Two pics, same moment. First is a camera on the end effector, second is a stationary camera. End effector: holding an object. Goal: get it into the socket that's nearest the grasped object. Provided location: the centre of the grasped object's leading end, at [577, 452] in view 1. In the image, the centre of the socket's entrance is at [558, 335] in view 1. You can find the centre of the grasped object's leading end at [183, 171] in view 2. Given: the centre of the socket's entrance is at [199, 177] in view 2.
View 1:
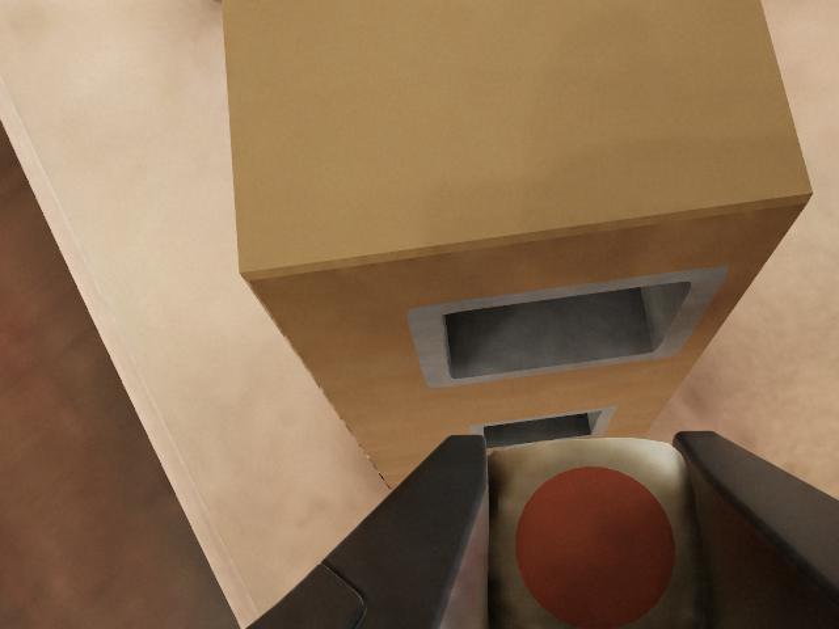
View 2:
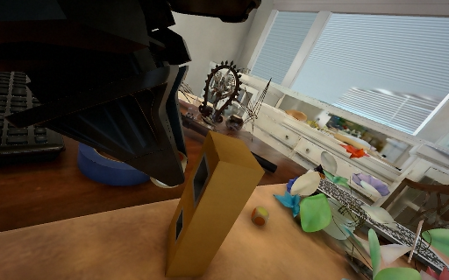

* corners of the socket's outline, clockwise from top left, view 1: [438, 314], [695, 279], [656, 352], [450, 380]
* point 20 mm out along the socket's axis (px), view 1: [589, 509]
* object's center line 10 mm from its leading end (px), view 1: [584, 547]
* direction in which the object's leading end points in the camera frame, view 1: [-0.03, -0.96, 0.29]
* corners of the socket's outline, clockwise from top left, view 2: [204, 155], [208, 175], [195, 203], [193, 180]
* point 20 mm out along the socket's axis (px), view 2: [174, 172]
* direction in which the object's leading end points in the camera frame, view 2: [0.92, 0.29, 0.27]
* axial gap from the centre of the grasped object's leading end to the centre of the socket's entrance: 14.1 mm
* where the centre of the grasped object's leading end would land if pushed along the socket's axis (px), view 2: [201, 174]
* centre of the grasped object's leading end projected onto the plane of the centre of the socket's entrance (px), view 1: [556, 328]

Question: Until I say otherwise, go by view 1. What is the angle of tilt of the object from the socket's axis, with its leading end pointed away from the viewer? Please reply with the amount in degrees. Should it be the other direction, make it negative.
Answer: -1

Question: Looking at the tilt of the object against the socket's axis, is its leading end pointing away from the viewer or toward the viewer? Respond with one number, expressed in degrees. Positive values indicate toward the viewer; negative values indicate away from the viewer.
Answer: 1

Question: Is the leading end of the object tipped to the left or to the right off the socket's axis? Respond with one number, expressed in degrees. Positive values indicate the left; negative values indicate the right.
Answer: -5

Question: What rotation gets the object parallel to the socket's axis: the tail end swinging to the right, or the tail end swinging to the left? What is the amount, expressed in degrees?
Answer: 5 degrees right

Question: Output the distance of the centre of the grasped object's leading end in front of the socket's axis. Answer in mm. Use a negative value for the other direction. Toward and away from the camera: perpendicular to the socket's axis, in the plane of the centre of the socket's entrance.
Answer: 2.8

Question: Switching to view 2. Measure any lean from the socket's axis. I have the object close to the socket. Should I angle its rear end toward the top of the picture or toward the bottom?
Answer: Bottom

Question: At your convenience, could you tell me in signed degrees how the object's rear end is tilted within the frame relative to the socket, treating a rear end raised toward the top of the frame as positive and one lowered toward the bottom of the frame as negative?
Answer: +2°

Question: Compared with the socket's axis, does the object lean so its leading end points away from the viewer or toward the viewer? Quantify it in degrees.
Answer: 5 degrees toward

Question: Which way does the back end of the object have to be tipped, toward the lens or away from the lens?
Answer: Toward the lens

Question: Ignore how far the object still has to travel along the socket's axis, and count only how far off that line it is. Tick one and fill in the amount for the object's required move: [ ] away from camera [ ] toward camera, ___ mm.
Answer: Away from camera, 1.2 mm

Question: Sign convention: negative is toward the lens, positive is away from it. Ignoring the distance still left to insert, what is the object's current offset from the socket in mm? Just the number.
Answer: -1.2
